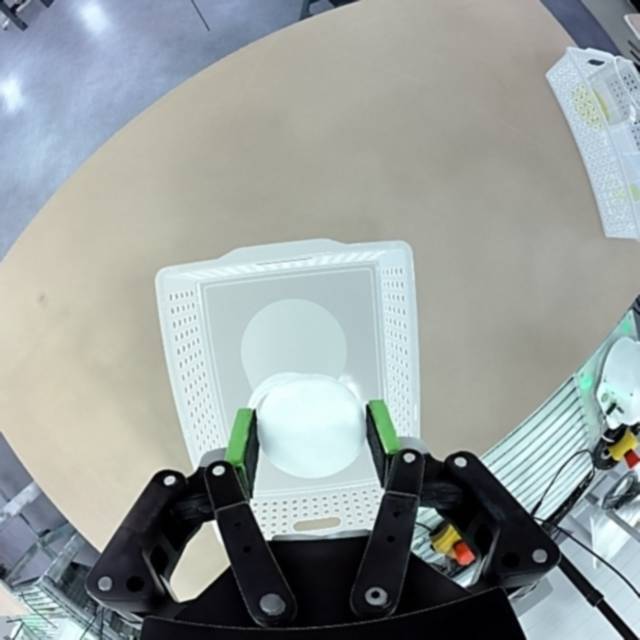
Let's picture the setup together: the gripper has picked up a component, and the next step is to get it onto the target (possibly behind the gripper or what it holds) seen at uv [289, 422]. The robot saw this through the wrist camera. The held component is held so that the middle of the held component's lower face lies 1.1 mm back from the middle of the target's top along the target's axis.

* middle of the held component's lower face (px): [311, 422]
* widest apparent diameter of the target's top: 88 px
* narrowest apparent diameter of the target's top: 78 px
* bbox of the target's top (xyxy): [245, 380, 333, 459]
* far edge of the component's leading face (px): [311, 465]
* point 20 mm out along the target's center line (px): [288, 440]
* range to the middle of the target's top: 16.8 cm
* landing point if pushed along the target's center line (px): [311, 421]
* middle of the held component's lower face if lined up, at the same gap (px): [289, 423]
